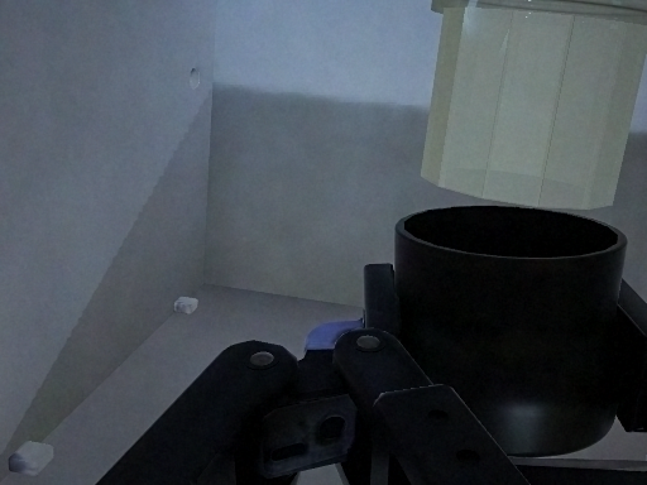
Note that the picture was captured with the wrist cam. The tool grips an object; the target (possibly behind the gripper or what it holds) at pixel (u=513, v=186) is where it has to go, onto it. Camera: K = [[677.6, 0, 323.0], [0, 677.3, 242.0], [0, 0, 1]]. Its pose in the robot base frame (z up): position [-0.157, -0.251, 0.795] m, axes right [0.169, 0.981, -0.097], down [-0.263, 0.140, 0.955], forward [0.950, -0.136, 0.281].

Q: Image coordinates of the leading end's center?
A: [507, 227]

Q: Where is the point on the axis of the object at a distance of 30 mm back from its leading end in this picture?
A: [498, 358]

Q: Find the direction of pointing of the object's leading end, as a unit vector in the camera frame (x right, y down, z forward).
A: [-0.01, -0.96, -0.27]

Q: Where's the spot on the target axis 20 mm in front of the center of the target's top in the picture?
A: [498, 270]

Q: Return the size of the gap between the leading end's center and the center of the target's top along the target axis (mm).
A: 6.8 mm

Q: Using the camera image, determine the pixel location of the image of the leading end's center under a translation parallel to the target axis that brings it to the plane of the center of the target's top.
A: [512, 195]

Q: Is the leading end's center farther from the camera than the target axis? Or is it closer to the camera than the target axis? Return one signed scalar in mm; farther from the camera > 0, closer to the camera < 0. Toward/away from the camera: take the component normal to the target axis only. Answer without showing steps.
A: -11.9

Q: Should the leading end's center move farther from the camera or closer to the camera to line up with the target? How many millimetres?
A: farther, 11.9 mm

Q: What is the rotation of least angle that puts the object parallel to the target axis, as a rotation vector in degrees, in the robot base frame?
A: [6, 0, 0]

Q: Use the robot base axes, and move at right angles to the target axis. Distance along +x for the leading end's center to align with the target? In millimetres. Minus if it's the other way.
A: +11.9

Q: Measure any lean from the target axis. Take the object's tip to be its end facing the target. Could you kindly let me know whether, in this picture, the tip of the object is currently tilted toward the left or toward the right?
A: The tip is tilted toward the left.

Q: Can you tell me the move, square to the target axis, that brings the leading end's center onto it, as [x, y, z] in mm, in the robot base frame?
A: [11.9, 1.4, 0.0]

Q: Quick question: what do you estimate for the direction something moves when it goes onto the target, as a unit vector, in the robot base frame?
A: [0.00, 0.00, -1.00]

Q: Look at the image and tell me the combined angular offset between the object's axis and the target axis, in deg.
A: 6°
